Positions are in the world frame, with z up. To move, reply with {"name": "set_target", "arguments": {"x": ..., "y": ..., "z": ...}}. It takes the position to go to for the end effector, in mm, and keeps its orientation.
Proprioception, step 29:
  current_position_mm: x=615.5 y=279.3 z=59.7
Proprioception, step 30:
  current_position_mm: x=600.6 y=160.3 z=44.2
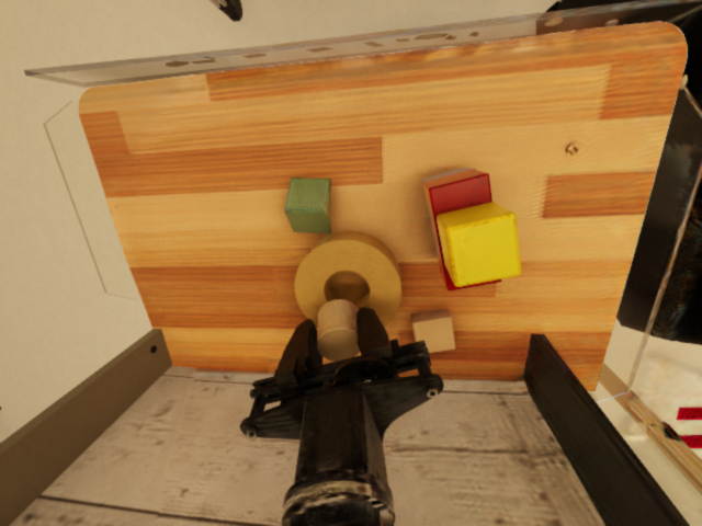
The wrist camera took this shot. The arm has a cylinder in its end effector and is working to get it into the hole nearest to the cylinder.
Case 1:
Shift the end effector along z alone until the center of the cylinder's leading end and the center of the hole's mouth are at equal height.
{"name": "set_target", "arguments": {"x": 600.6, "y": 160.3, "z": 35.8}}
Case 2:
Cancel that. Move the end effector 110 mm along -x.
{"name": "set_target", "arguments": {"x": 490.6, "y": 160.3, "z": 44.2}}
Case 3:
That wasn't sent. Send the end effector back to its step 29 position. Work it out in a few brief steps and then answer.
Now at x=600.6 y=160.3 z=44.2
Move by x=14.9 y=119.0 z=15.5
x: 600.6 + 14.9 = 615.5
y: 160.3 + 119.0 = 279.3
z: 44.2 + 15.5 = 59.7
So: {"name": "set_target", "arguments": {"x": 615.5, "y": 279.3, "z": 59.7}}
